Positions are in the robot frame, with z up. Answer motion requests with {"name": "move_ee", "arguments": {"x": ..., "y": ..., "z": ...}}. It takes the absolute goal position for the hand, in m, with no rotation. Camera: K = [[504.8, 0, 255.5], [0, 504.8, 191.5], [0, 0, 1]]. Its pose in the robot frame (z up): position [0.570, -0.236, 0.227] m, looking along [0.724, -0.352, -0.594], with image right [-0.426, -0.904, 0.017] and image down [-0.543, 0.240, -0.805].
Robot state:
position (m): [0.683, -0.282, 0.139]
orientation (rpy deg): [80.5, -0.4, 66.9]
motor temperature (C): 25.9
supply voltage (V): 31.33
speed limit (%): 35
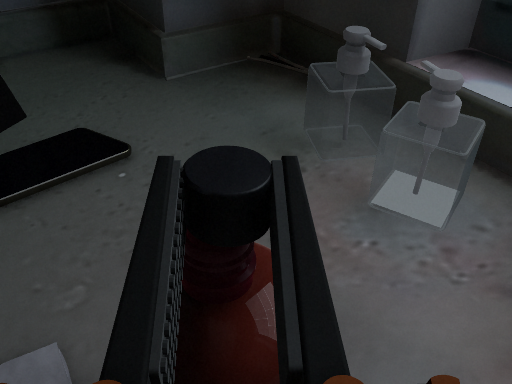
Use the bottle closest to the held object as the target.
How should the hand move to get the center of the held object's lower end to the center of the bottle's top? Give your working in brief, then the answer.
Now at [0.683, -0.282, 0.139]
Move by [0.003, 0.003, -0.006]
x: 0.683 + 0.003 = 0.686
y: -0.282 + 0.003 = -0.279
z: 0.139 - 0.006 = 0.133
Final answer: {"name": "move_ee", "arguments": {"x": 0.686, "y": -0.279, "z": 0.133}}

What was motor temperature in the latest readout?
25.9 C
